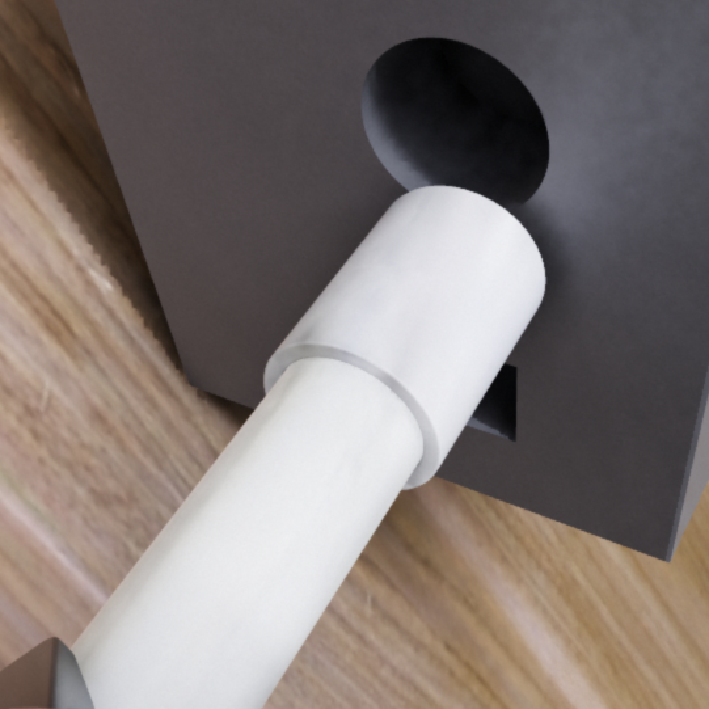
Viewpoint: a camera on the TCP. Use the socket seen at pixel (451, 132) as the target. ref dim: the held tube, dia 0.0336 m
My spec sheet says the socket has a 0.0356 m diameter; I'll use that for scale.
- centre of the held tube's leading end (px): (460, 262)
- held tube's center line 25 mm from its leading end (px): (400, 347)
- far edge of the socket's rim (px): (412, 193)
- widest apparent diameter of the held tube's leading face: 179 px
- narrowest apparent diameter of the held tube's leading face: 130 px
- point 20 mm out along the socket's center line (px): (397, 204)
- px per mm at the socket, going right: 5.8
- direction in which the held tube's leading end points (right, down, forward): [0.52, -0.70, 0.50]
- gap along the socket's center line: 4.8 mm
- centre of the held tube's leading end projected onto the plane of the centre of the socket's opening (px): (471, 245)
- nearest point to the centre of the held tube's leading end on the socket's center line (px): (438, 149)
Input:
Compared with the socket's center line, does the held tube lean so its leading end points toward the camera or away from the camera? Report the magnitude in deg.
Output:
3.7° away
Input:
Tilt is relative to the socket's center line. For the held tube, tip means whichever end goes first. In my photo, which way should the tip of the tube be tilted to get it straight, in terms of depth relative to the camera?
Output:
Toward the camera
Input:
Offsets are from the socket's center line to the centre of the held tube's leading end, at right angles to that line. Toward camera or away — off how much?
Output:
19.9 mm away from the camera.
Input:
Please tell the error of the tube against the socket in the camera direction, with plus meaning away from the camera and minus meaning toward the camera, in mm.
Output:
+19.9 mm
